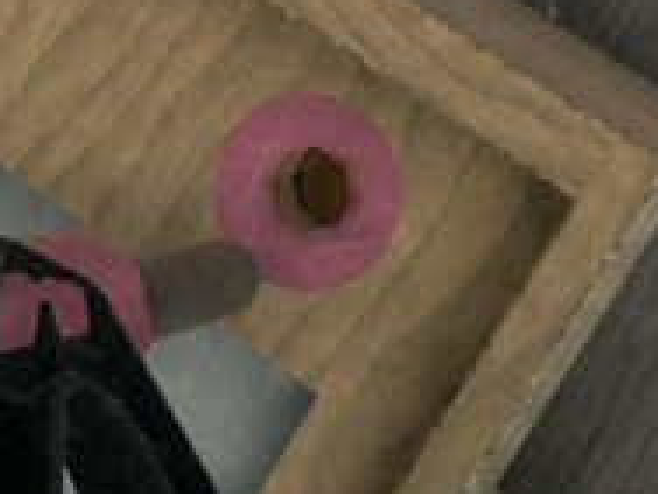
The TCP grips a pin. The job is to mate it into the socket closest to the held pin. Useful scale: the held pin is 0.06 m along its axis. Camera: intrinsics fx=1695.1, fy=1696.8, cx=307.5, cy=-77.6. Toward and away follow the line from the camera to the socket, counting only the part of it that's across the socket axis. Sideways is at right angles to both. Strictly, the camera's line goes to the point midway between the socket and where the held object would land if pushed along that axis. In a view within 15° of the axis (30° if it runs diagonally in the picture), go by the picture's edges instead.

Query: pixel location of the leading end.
[240, 272]
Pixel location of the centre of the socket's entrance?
[306, 191]
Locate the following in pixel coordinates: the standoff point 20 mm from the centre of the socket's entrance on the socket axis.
[245, 209]
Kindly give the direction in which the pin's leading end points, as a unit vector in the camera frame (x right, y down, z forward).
[0.41, 0.06, 0.91]
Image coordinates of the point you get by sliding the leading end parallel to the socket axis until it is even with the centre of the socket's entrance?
[284, 254]
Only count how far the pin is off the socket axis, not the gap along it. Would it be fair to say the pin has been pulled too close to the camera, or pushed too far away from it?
pushed
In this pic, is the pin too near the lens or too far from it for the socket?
Too far
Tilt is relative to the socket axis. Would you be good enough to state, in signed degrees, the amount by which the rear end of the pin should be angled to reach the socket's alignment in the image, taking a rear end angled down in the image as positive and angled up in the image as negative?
+3°
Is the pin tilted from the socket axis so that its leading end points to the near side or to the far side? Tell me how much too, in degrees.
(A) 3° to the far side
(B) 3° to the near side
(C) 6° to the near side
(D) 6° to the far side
C
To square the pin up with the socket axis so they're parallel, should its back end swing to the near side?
Yes
